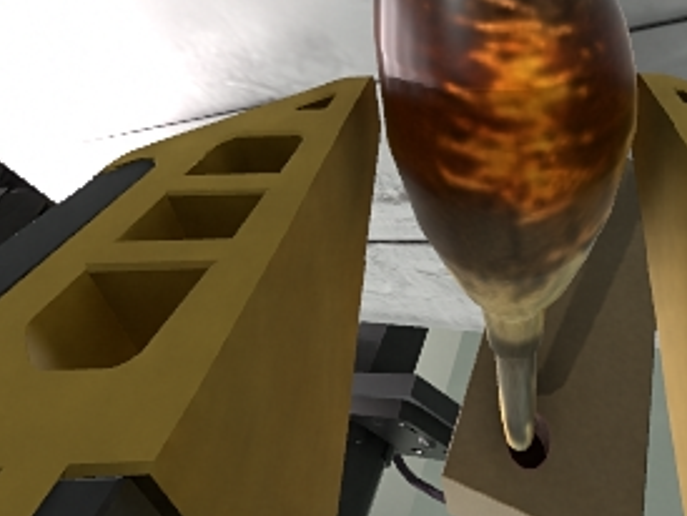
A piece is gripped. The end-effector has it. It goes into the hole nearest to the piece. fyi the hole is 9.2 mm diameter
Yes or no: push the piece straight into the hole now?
No. Swing the piece's rear end 4 degrees to the right and 18 degrees toward the bottom of the picture, pivoting on its leading end. Move the piece 2.0 mm to the right. Then slide it straight in.

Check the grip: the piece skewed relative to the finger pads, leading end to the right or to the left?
right

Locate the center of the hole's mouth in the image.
(528, 439)

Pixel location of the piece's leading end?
(519, 436)

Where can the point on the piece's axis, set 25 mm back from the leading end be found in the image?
(514, 348)

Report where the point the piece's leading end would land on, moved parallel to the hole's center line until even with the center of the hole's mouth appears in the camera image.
(519, 440)
